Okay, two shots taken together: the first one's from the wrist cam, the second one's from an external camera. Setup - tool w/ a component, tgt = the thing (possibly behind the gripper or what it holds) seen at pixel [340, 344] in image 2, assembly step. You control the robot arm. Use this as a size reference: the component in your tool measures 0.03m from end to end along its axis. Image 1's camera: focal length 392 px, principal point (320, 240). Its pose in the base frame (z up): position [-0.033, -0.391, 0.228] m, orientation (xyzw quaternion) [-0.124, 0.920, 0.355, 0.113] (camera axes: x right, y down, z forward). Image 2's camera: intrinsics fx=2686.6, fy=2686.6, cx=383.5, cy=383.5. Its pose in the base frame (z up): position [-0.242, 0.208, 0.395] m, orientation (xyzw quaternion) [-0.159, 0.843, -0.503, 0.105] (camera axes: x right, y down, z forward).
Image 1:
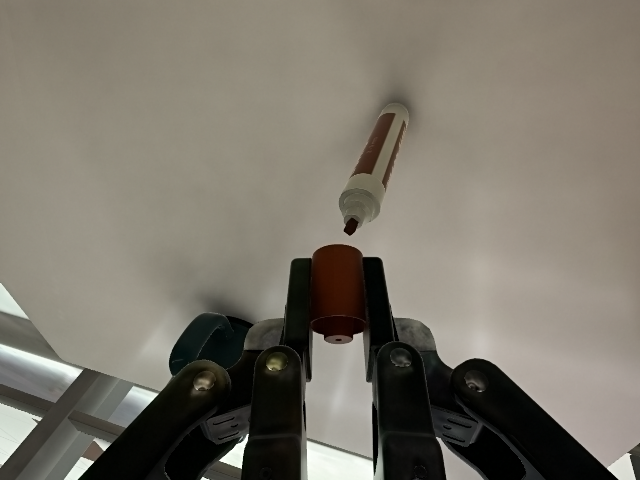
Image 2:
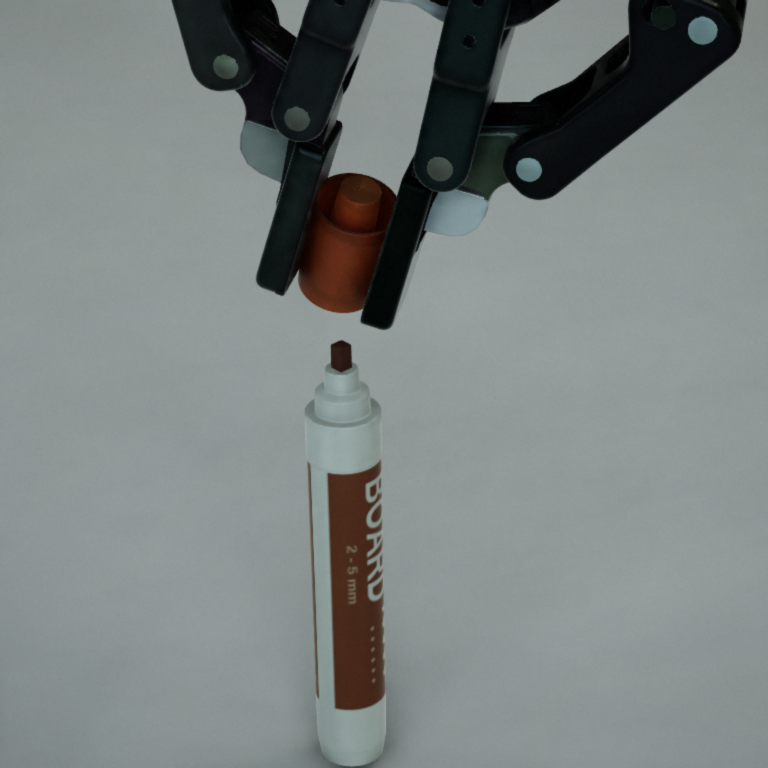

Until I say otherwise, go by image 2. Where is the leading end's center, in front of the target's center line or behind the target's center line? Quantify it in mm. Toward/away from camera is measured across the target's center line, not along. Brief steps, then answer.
Image 2: leading end at (337, 284), target at (340, 344)
Image 1: leading end at (337, 257), target at (349, 231)
Let g be the gap along the axis, d the offset away from image 2's camera, and s the offset to the right in image 2
s ≈ -0.4 mm
In image 2 it looks 13.5 mm out along the axis: 0.89 g + 0.46 d = 13.5
In image 1 it looks 10.0 mm out along the axis: 0.65 g - 0.66 d - 0.36 s = 10.0
Solving: g = 15.2 mm, d = 0.0 mm
Answer: 0.0 mm

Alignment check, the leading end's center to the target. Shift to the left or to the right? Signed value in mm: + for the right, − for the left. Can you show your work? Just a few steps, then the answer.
Leading end at (337, 284), target at (340, 344)
Gap along the axis ≈ 15.1 mm
Pushed straight on, it lands at (339, 343)
Its miss has a component of 1.8 px to the left
Scale that way ≈ 4.38 px/mm
Offset = 1.8 / 4.38 = 0.4 mm
Answer: 0.4

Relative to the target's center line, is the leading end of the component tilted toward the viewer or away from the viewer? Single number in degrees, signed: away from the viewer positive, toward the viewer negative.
20

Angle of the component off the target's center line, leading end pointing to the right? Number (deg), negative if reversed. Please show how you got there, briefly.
Leading end at (337, 284)
30 mm back along its center line: (360, 190)
If it were straight, that would be at (333, 161)
The difference has a component of 26.0 px to the right
At about 4.57 px/mm, that's 26.0 / 4.57 = 5.7 mm
Its tail end leans asin(5.7 / 30) = 11° that way, so its leading end points to the left
Answer: -11
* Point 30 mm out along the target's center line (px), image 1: (327, 287)
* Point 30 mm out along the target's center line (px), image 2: (337, 224)
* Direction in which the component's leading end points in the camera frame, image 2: [-0.18, 0.66, 0.73]
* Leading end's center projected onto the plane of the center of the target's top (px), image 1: (348, 231)

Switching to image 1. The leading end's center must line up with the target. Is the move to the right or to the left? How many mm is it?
Right, 0.4 mm
